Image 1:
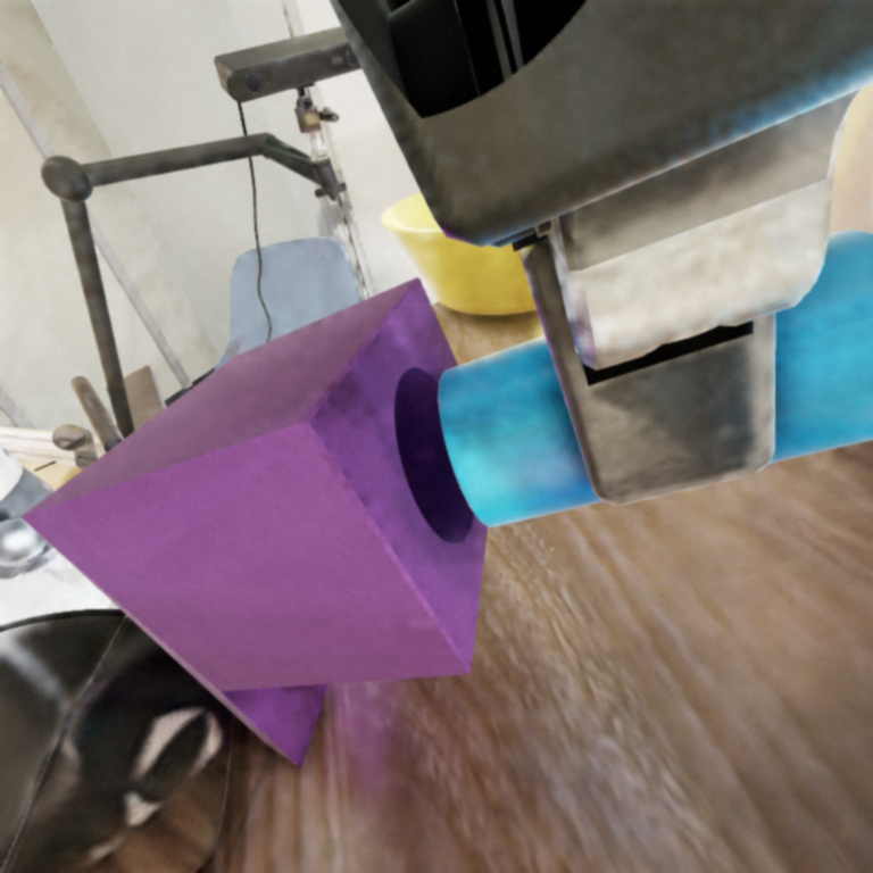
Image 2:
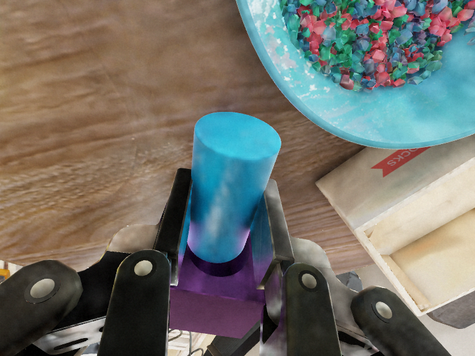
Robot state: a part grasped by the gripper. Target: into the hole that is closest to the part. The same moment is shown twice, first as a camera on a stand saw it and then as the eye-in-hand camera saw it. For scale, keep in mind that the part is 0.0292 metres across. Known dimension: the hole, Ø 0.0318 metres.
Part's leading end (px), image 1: (469, 447)
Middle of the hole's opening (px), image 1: (440, 453)
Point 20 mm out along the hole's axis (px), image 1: (551, 423)
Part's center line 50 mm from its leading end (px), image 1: (785, 355)
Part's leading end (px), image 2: (216, 236)
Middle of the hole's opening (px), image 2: (219, 245)
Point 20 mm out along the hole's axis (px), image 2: (228, 221)
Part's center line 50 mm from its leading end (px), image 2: (233, 155)
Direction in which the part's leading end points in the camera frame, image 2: [-0.18, 0.74, 0.64]
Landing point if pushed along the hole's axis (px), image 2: (214, 241)
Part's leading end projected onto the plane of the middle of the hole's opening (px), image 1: (447, 453)
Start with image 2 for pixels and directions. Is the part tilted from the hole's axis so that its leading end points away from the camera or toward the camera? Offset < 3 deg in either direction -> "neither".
neither
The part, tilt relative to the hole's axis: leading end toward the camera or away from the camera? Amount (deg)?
0 deg
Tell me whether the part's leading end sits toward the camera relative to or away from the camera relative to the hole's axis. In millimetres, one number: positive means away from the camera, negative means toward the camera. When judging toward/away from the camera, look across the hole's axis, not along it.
1.5
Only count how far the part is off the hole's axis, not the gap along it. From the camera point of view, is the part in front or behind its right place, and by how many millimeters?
Behind, 1.5 mm
